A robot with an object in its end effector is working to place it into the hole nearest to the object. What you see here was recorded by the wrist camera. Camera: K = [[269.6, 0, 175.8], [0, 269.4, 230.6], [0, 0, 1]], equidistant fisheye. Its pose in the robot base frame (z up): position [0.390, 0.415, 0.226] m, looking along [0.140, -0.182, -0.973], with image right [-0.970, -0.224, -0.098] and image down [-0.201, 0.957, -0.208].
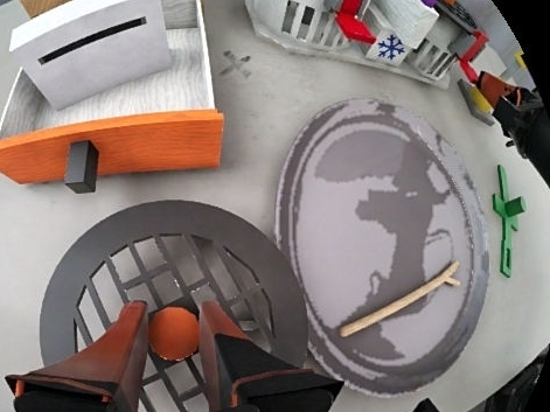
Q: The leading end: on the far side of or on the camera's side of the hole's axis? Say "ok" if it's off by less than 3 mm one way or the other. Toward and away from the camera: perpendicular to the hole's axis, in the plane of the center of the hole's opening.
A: Far side
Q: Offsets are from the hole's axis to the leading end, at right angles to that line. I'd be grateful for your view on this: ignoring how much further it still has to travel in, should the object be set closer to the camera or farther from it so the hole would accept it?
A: closer
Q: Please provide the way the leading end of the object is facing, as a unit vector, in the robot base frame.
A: [0.65, -0.76, -0.08]
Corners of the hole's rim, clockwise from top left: [41, 57], [140, 17], [142, 24], [45, 63]
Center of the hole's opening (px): [90, 38]
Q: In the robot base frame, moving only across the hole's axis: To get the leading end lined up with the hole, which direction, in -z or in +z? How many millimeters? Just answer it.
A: +z, 28 mm
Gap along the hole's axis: 132 mm
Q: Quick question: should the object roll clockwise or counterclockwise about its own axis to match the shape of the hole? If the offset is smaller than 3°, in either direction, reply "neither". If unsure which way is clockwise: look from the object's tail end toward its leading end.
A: Counterclockwise
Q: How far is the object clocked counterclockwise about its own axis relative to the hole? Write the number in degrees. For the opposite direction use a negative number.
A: -9
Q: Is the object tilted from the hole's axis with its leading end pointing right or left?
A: Left
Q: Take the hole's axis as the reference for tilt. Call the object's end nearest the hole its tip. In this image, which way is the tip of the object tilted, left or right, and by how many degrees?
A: Left, 8 degrees
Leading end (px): [116, 214]
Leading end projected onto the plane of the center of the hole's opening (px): [83, 71]
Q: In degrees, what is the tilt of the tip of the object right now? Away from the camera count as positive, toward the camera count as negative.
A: +6°
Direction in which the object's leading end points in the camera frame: [-0.45, -0.84, 0.30]
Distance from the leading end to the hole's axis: 32 mm
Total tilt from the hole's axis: 10°
